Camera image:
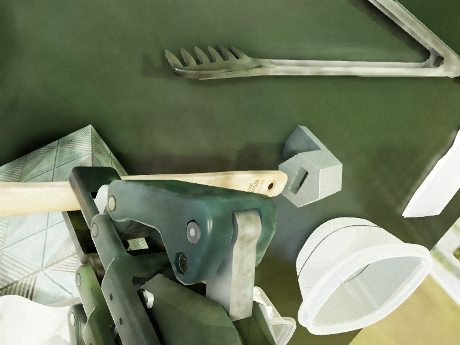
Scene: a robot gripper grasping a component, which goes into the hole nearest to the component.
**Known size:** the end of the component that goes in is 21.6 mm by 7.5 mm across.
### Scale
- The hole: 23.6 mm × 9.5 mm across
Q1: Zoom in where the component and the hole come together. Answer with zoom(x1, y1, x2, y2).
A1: zoom(210, 120, 330, 240)
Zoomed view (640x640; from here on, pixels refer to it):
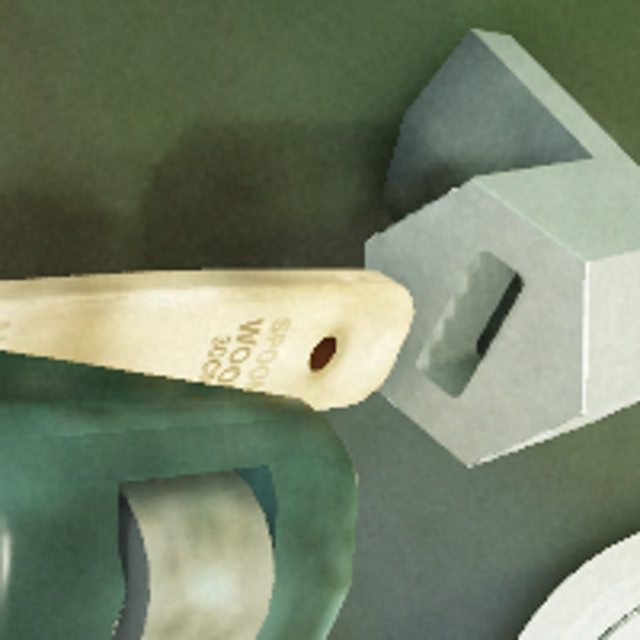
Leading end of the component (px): (388, 335)
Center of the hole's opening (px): (469, 324)
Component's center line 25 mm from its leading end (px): (290, 342)
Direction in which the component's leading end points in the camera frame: [0.69, -0.02, 0.72]
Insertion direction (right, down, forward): [0.68, -0.12, 0.72]
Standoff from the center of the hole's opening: 2 mm
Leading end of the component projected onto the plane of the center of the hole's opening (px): (396, 333)
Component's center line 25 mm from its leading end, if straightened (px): (292, 360)
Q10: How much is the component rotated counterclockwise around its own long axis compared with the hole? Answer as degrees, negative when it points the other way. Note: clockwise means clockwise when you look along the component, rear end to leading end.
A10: 8
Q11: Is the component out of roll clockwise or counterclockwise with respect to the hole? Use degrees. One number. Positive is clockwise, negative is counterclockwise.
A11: -8
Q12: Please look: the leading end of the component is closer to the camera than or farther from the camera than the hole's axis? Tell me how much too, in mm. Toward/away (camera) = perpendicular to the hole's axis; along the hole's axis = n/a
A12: 13 mm farther
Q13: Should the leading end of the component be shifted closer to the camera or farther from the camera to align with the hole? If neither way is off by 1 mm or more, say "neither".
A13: Closer
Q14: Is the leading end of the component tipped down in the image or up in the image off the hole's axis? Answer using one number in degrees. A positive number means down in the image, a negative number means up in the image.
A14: 6
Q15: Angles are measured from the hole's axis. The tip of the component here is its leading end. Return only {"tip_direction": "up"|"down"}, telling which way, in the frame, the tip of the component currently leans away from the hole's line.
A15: {"tip_direction": "down"}
